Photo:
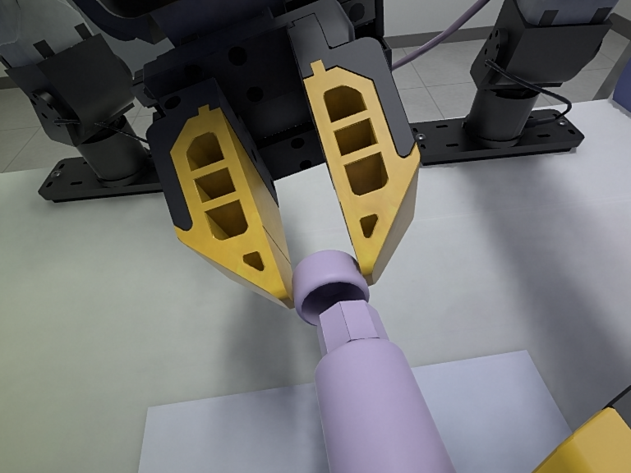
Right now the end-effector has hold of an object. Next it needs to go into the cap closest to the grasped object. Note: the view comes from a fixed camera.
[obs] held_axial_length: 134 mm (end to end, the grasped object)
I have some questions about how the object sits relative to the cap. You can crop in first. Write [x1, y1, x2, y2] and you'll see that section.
[250, 203, 520, 473]
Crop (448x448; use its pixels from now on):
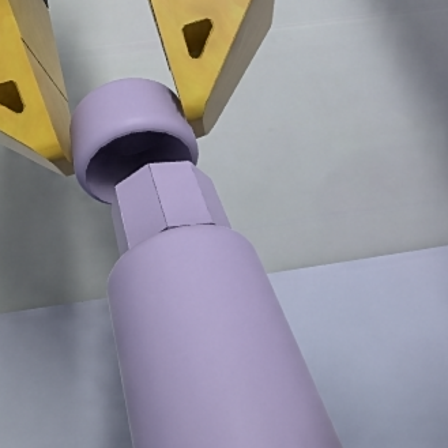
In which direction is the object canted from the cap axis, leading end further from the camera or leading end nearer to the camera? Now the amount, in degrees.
0°
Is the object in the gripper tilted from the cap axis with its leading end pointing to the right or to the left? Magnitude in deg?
Left, 1°
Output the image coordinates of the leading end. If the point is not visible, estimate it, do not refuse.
(161, 196)
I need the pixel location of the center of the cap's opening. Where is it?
(139, 170)
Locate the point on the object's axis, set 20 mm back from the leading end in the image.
(198, 318)
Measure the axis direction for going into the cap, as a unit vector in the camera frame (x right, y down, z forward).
[-0.15, -0.59, 0.79]
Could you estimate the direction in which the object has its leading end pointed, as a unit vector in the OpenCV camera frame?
[-0.17, -0.58, 0.79]
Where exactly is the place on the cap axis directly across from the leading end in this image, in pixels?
(146, 198)
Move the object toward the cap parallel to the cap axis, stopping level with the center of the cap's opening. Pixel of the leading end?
(153, 168)
